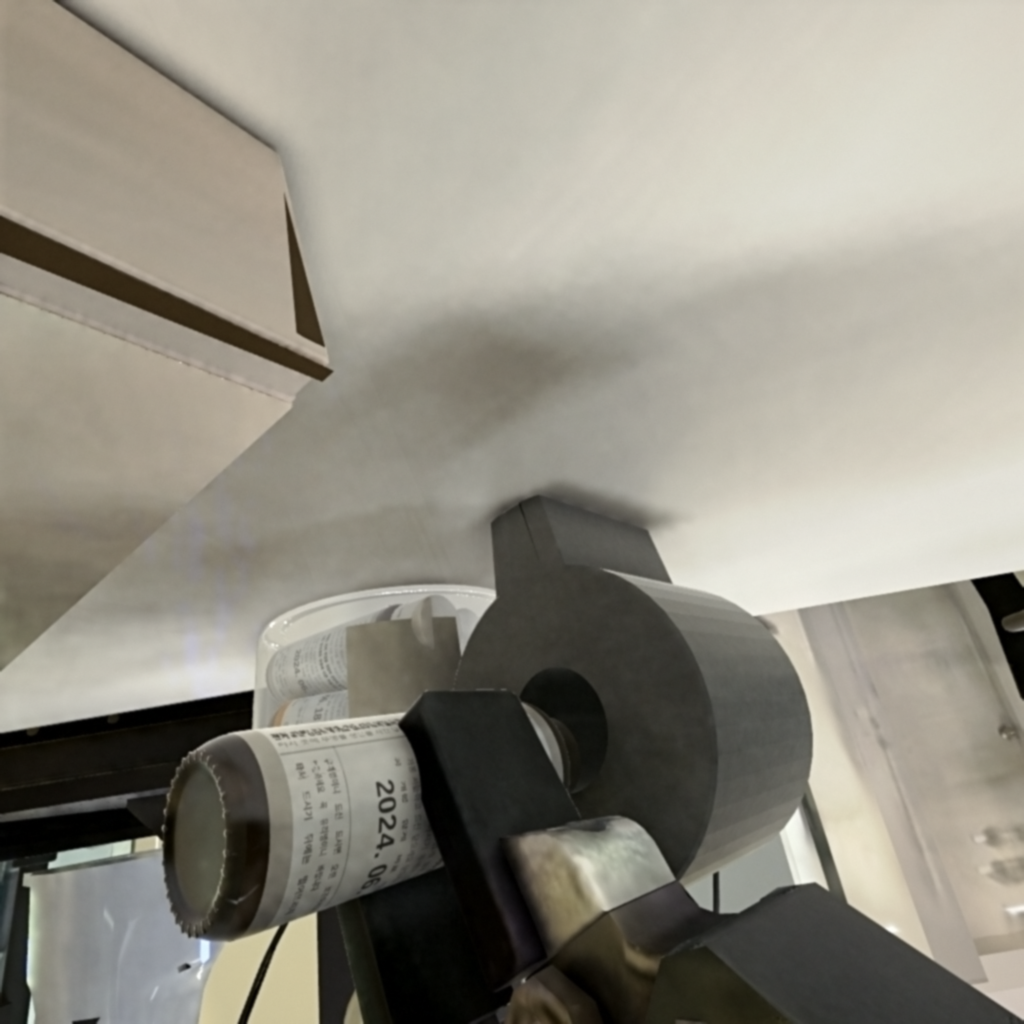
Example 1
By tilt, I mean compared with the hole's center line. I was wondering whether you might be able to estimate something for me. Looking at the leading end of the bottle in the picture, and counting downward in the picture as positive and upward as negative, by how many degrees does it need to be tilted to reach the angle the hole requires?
+2°

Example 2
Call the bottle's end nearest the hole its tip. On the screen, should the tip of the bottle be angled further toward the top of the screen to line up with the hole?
No

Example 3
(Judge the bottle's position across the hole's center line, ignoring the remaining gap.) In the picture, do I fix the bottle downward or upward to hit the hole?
Fix it upward in the picture.

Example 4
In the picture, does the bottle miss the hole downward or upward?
It misses downward in the picture.

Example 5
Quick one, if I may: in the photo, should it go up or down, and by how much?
Up, 5.5 mm
